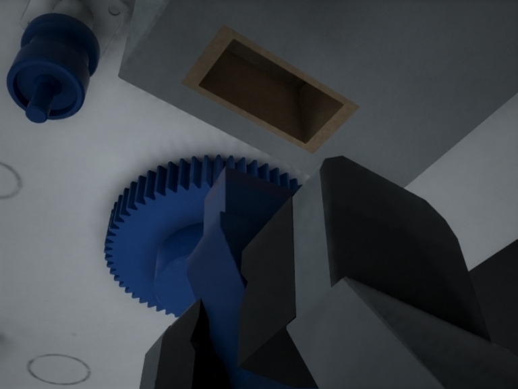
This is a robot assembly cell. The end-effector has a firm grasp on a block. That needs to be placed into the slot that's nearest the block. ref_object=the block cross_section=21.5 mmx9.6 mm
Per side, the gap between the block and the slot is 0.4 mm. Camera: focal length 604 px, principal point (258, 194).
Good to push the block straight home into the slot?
Not yet. Roll the block 8° clockwise, as seen from its rear end. Then guide it straight in.
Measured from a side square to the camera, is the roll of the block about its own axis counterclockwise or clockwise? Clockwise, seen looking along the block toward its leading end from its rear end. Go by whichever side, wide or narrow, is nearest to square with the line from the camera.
clockwise
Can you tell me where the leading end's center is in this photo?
(277, 204)
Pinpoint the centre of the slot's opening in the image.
(272, 95)
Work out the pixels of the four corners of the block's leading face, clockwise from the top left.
(225, 165), (348, 209), (323, 238), (204, 199)
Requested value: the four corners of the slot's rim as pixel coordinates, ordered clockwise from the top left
(233, 38), (344, 104), (306, 144), (198, 85)
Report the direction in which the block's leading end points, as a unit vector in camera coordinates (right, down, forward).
[-0.04, -0.70, 0.71]
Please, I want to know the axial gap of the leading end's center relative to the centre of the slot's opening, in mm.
24.7 mm
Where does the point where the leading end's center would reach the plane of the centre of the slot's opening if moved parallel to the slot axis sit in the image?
(269, 96)
